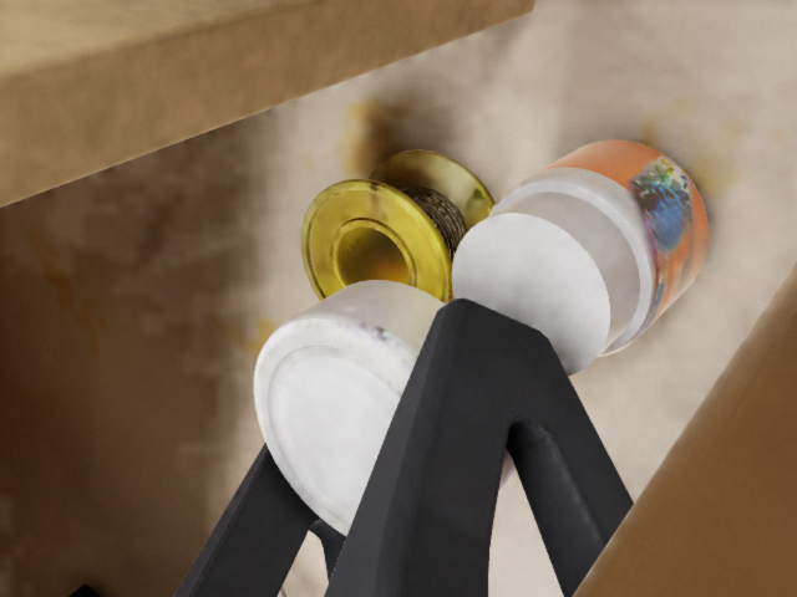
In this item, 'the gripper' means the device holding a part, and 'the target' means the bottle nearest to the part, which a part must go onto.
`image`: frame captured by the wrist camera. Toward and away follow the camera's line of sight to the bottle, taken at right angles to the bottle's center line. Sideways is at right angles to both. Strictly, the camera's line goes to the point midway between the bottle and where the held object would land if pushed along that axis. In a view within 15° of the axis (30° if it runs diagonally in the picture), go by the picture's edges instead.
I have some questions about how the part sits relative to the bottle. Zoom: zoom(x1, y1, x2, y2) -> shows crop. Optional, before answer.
zoom(190, 80, 660, 550)
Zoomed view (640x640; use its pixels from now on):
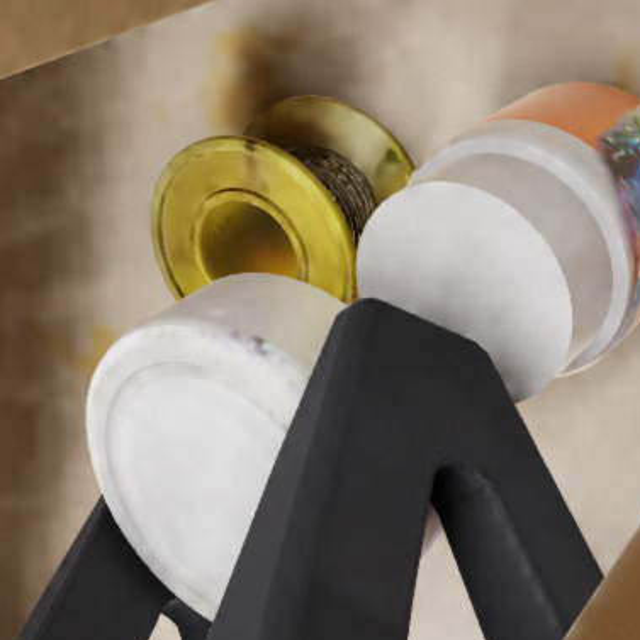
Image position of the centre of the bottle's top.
(459, 297)
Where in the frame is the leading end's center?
(300, 430)
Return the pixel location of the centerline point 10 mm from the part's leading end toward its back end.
(237, 484)
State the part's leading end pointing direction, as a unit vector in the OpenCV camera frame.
[0.55, -0.39, 0.73]
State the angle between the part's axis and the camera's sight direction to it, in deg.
46
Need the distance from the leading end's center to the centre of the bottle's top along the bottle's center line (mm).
21.0
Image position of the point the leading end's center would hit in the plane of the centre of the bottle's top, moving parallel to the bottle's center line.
(407, 338)
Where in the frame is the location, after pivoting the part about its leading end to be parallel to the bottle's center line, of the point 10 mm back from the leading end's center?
(238, 483)
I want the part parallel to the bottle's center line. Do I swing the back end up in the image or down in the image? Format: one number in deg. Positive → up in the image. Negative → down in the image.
0
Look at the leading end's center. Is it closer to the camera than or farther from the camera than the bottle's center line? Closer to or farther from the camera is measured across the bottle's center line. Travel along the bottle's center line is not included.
Farther
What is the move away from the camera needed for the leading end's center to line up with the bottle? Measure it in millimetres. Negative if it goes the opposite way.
-8.5
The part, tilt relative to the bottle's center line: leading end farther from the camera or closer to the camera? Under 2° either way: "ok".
ok
